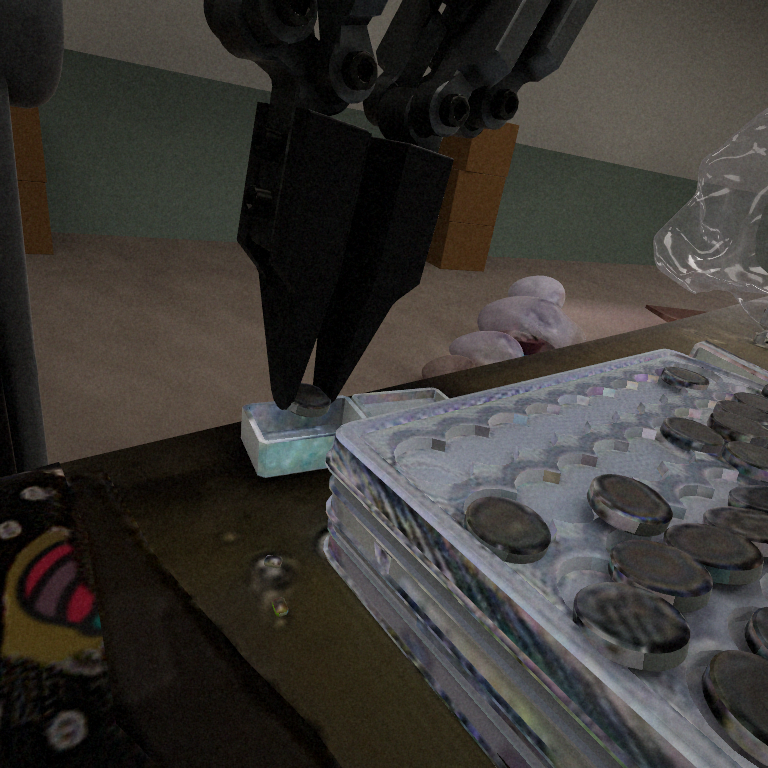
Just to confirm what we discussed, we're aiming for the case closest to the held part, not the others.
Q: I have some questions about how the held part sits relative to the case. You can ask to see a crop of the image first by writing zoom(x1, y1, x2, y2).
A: zoom(240, 320, 470, 550)
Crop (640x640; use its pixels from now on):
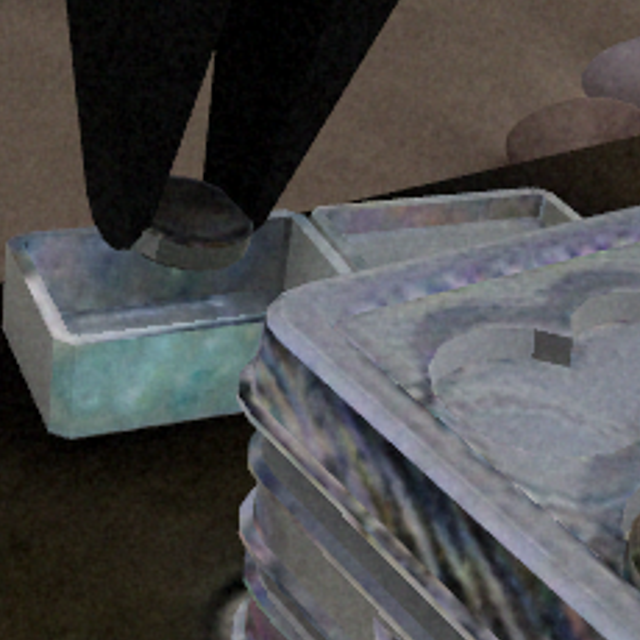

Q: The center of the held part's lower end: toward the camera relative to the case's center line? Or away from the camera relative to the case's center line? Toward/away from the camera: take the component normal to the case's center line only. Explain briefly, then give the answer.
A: Leading end at (178, 239), case at (191, 270)
Gap along the axis ≈ 1.9 mm
Pushed straight in, it lands at (176, 258)
Its miss has a component of 10.5 px away from the camera
Scale that way ≈ 5.83 px/mm
Offset = 10.5 / 5.83 = 1.8 mm
Answer: Away

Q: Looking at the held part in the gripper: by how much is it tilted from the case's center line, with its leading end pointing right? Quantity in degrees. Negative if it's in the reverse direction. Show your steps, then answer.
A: Leading end at (178, 239)
10 mm back along its center line: (207, 135)
If it were straight, that would be at (189, 130)
The difference has a component of 18.0 px right
At about 12.47 px/mm, that's 18.0 / 12.47 = 1.4 mm
Its top leans asin(1.4 / 10) = 8° that way, so its leading end points left
Answer: -8

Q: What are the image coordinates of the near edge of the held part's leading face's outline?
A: (174, 274)

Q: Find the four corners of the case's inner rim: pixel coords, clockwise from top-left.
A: (20, 240), (291, 215), (363, 301), (70, 337)

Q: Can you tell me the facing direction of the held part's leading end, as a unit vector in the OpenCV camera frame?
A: [-0.30, 0.86, 0.42]
